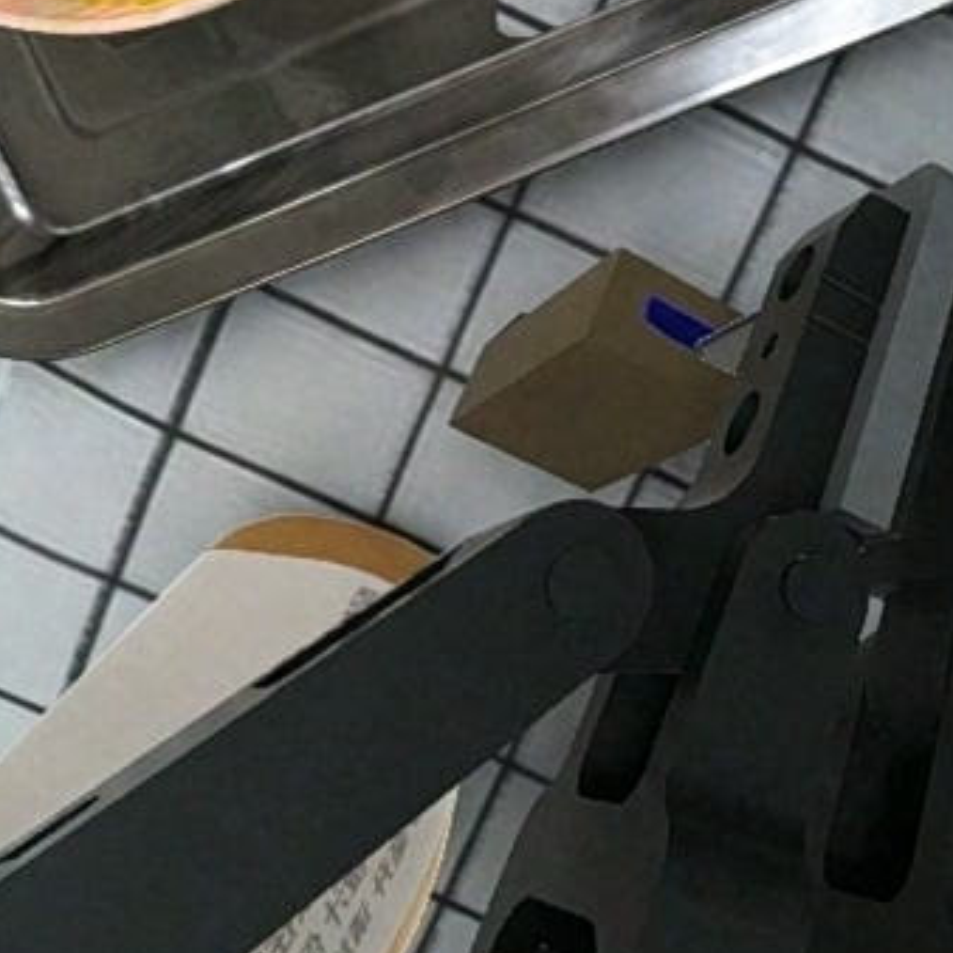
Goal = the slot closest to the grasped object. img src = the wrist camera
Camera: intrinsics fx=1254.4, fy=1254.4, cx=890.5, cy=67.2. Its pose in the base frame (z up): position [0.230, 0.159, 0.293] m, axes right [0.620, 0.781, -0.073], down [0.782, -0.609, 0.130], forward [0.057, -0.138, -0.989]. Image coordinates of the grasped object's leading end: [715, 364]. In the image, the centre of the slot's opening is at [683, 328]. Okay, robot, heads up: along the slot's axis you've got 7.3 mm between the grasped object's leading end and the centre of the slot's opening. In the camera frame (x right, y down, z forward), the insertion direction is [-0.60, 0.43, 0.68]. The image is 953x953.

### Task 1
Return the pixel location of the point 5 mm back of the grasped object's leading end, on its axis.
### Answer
[728, 357]

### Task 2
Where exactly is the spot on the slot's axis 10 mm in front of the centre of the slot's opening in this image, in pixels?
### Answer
[714, 310]

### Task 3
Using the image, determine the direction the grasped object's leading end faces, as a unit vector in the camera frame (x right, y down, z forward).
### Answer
[-0.49, 0.38, 0.78]

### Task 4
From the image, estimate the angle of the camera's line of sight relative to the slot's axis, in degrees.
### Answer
33°

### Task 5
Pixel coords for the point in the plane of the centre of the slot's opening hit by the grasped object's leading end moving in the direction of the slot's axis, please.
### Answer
[692, 376]

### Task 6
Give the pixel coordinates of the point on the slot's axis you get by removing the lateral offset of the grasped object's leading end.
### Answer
[706, 315]

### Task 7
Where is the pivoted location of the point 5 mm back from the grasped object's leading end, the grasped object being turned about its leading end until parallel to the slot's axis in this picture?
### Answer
[732, 355]

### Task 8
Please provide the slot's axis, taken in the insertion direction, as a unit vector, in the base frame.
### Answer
[0.00, -0.82, -0.57]

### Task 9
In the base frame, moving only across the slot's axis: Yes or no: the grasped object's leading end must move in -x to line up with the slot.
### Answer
yes

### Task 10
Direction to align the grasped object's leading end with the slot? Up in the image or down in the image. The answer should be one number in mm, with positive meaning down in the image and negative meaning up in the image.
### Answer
-7.3

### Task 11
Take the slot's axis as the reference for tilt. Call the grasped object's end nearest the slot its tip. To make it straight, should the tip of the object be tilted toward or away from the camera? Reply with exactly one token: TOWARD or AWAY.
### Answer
TOWARD

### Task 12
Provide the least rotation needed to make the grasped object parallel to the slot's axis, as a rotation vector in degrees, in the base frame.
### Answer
[-9, 1, -2]

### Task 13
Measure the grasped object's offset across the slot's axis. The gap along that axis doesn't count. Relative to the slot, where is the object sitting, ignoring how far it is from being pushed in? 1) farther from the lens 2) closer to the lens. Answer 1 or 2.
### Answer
2

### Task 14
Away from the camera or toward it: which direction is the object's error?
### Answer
Toward the camera.
